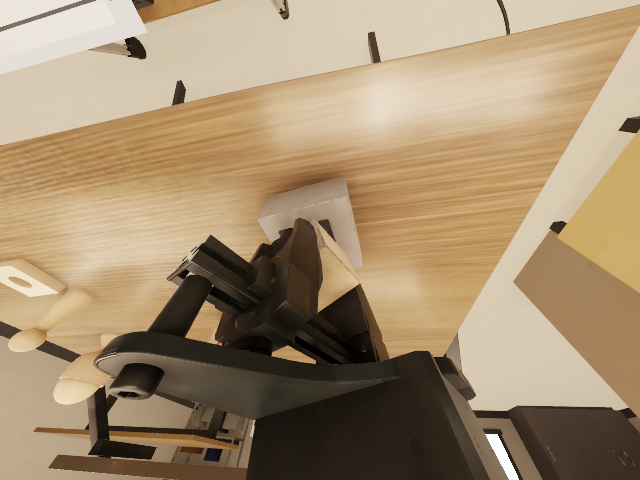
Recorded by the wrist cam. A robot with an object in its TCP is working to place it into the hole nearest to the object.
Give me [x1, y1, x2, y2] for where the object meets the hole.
[250, 200, 370, 320]
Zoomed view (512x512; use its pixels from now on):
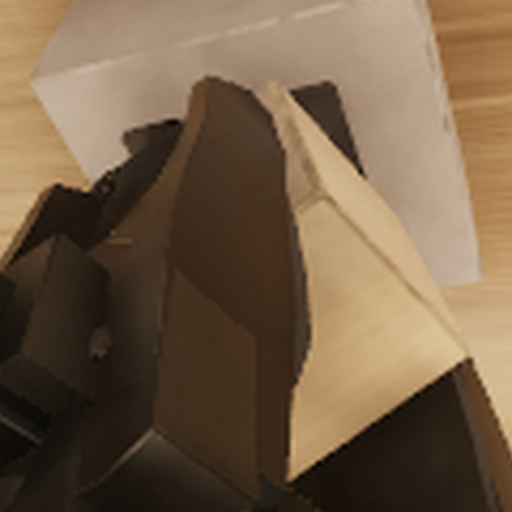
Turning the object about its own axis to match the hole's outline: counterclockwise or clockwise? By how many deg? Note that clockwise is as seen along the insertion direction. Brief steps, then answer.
Across its leading end, its midline runs from [178, 279] to [341, 153]
Matched to the hole, that would run from [159, 255] to [357, 180]
So it's rolled about 20° counterclockwise
Final answer: 20° clockwise
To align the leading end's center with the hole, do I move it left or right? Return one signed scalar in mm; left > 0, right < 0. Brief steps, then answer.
Leading end at [258, 217], hole at [258, 195]
Gap along the axis ≈ 4.5 mm
Pushed straight in, it lands at [261, 197]
Its miss has a component of 2.7 px right
Scale that way ≈ 6.83 px/mm
Offset = 2.7 / 6.83 = 0.4 mm
Final answer: 0.4
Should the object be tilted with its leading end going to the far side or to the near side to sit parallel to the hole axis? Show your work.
Leading end at [258, 217]
10 mm back along its center line: [269, 258]
If it were straight, that would be at [252, 268]
The difference has a component of 10.4 px to the near side
At about 5.3 px/mm, that's 10.4 / 5.3 = 2.0 mm
Its back end leans asin(2.0 / 10) = 12° that way, so its leading end points to the far side
Final answer: Near side
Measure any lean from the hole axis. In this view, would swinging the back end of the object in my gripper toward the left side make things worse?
No
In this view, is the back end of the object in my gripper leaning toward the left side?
No
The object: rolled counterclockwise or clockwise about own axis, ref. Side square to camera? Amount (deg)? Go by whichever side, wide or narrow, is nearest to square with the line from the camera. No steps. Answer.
26° counterclockwise
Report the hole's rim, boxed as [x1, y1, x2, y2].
[112, 79, 390, 287]
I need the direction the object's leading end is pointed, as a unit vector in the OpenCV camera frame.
[-0.19, -0.48, 0.86]
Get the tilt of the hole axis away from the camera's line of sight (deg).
41
